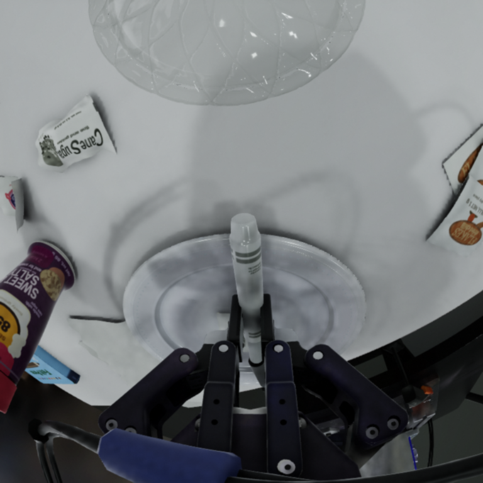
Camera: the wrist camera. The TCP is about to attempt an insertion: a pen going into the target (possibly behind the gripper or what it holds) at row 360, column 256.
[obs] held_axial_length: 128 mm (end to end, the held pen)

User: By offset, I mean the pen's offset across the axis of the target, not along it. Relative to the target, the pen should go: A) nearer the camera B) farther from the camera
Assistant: B
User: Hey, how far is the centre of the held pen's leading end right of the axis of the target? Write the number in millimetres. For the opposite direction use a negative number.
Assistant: 1
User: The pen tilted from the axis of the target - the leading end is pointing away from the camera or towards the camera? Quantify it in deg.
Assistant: 8° away
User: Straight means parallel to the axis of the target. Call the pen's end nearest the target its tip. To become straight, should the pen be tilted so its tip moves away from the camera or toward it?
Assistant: It should be tilted so its tip moves toward the camera.
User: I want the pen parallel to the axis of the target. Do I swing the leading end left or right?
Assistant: Right
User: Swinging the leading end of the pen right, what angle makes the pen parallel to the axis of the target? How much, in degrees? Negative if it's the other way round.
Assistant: 8
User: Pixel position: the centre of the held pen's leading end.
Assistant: (256,357)
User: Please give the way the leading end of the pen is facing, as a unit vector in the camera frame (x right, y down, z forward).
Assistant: [0.09, 0.80, 0.59]
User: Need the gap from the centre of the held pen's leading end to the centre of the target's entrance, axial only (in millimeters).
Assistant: 14
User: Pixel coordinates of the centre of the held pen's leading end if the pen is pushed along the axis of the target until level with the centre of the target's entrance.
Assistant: (260,365)
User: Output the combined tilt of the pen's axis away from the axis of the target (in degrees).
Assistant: 11
